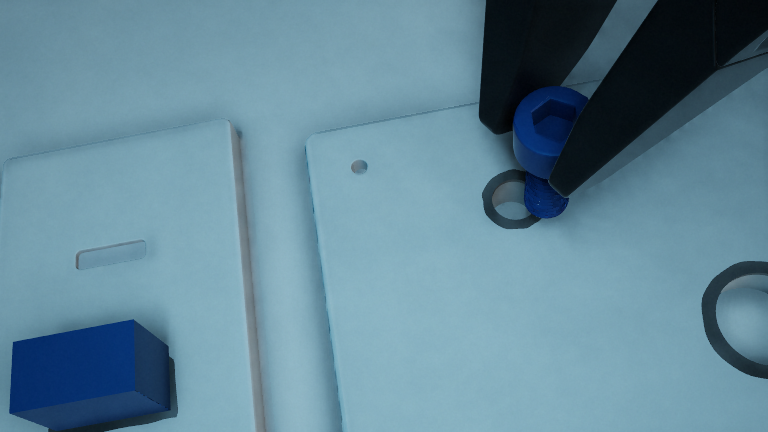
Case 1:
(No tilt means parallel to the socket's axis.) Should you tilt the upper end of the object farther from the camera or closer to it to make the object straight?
farther
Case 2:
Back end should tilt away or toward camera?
away
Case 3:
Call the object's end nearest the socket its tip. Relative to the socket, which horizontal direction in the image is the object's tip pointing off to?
Right
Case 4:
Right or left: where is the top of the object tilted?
left
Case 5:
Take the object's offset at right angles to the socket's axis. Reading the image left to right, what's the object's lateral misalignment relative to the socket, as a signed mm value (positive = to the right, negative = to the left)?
+5.8 mm
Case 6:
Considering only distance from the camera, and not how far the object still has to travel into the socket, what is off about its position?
It is too close to the camera
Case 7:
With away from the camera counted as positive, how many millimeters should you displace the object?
1.2 mm
